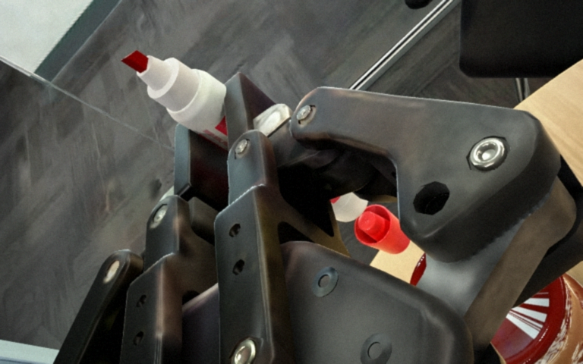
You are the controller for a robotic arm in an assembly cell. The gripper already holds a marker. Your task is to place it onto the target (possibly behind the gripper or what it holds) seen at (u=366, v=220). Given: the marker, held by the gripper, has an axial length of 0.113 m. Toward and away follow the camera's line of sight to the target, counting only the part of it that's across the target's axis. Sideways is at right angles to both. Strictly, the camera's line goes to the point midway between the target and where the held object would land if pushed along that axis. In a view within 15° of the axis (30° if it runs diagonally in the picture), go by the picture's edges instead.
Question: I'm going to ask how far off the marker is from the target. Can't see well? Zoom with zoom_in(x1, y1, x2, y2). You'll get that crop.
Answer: zoom_in(310, 150, 410, 250)
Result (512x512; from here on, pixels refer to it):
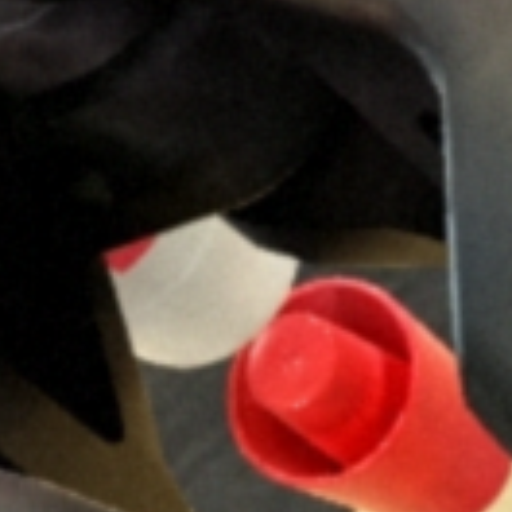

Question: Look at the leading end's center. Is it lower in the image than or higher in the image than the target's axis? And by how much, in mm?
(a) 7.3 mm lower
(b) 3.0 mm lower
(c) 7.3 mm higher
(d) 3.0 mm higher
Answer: d

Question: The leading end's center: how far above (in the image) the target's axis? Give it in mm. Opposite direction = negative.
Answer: 3.0

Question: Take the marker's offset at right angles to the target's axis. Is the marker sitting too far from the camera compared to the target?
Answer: No

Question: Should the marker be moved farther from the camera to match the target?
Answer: Yes

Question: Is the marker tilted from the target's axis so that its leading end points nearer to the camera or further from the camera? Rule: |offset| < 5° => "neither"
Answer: neither

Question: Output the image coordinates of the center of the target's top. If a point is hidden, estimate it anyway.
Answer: [288, 360]

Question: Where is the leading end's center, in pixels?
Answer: [203, 262]

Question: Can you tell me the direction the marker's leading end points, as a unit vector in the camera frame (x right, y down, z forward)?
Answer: [0.60, 0.37, 0.71]

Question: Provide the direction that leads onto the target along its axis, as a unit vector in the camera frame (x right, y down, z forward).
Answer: [0.61, 0.37, 0.70]

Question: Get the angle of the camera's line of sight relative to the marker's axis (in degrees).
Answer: 38°

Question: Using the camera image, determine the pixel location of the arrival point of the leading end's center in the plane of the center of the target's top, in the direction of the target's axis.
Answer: [321, 339]
